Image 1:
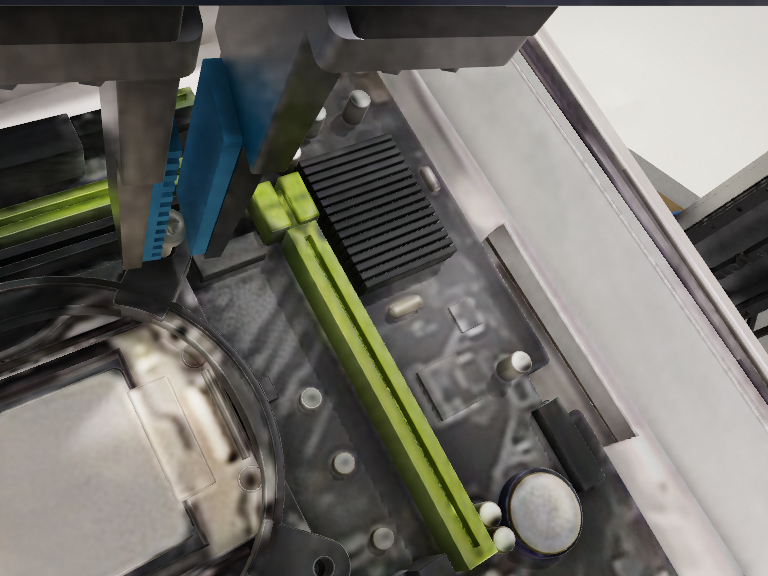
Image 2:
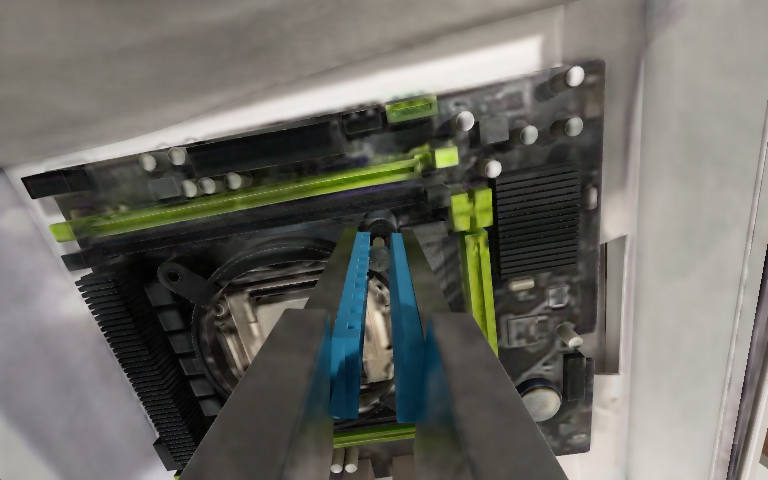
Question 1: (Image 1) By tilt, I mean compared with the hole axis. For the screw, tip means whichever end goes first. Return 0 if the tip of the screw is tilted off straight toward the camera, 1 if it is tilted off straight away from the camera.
1
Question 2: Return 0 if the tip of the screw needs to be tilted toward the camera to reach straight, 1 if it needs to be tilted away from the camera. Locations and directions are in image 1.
0
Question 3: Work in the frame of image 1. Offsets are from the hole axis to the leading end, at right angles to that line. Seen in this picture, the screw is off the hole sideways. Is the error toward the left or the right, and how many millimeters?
Toward the left, 1 mm
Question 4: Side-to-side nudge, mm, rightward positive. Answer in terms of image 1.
1 mm
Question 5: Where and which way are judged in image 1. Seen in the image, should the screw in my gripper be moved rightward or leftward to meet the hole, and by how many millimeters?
Rightward, 1 mm
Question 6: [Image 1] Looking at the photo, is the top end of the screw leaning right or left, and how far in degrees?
Right, 2°
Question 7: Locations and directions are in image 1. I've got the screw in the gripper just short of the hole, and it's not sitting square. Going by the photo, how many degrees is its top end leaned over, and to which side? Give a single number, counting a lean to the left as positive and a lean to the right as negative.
-2°
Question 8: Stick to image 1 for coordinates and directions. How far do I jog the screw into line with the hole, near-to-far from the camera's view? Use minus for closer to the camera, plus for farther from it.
+1 mm
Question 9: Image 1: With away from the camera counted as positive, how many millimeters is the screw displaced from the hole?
-1 mm
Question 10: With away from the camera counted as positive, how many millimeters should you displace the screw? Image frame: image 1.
1 mm
